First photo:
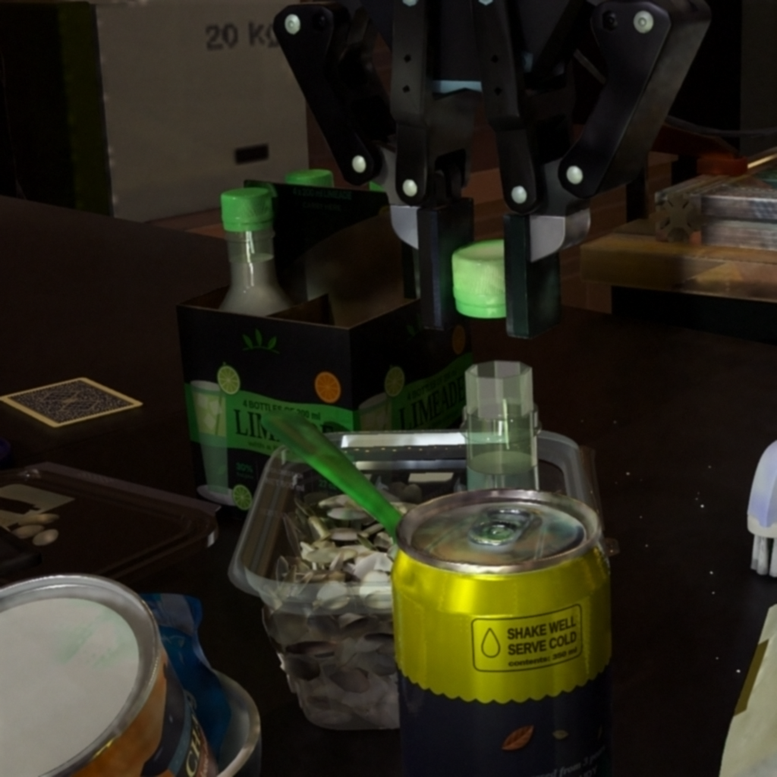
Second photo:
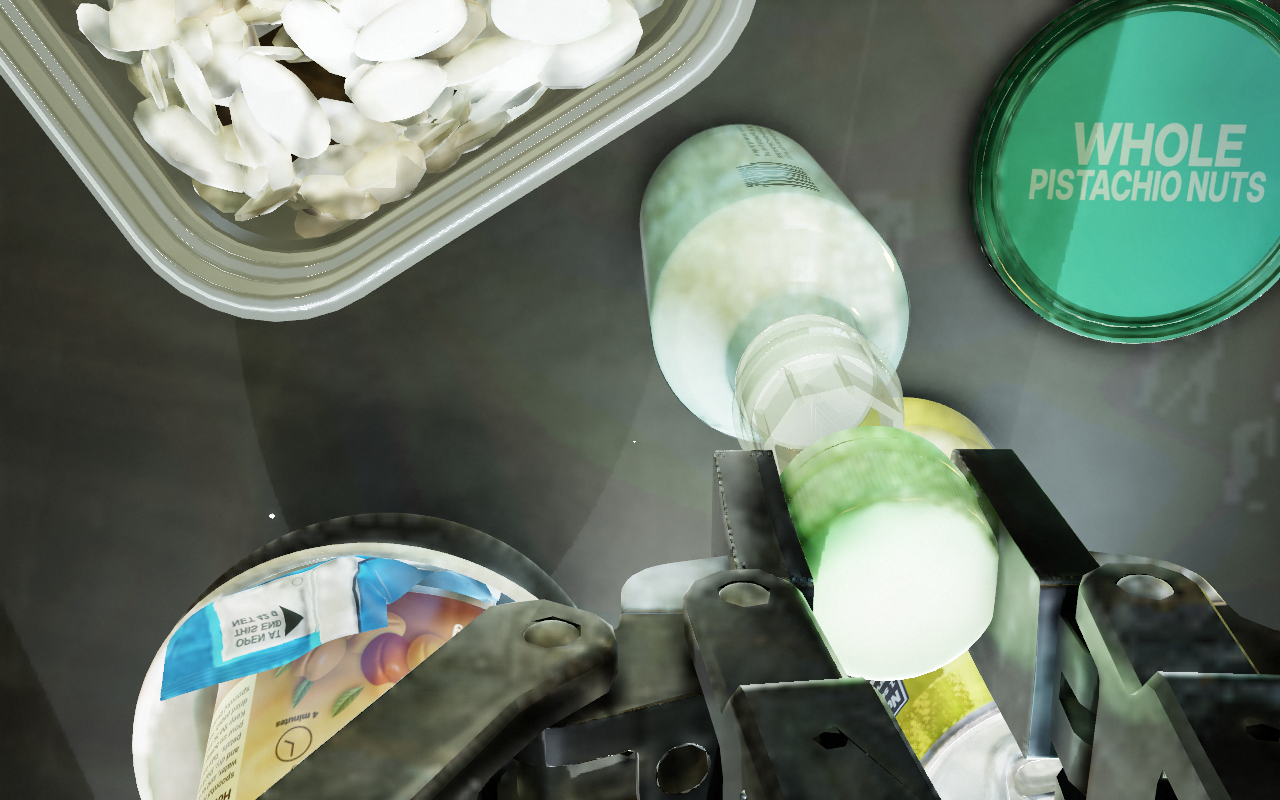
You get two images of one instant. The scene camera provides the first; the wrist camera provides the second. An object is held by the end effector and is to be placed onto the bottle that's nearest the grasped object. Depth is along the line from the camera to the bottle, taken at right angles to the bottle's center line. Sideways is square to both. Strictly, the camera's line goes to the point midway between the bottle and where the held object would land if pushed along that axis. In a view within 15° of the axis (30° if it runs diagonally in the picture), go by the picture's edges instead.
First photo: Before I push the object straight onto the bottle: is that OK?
No. Tilt the object's back end 4° away from the camera, pivoting on its leading end. Then guide it straight on.
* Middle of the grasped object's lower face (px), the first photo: (496, 305)
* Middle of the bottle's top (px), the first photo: (498, 369)
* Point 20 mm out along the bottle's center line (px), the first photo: (496, 307)
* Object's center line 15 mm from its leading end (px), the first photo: (493, 258)
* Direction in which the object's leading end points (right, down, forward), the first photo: [0.09, 0.93, 0.36]
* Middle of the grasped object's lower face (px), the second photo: (865, 516)
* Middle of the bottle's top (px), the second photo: (837, 455)
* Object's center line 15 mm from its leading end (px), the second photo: (890, 580)
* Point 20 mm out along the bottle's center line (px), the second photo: (863, 515)
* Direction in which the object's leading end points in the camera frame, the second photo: [-0.04, -0.40, 0.91]
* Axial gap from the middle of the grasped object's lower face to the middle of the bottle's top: 21 mm
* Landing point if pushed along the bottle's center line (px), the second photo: (838, 454)
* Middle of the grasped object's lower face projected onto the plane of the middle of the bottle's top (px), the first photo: (499, 369)
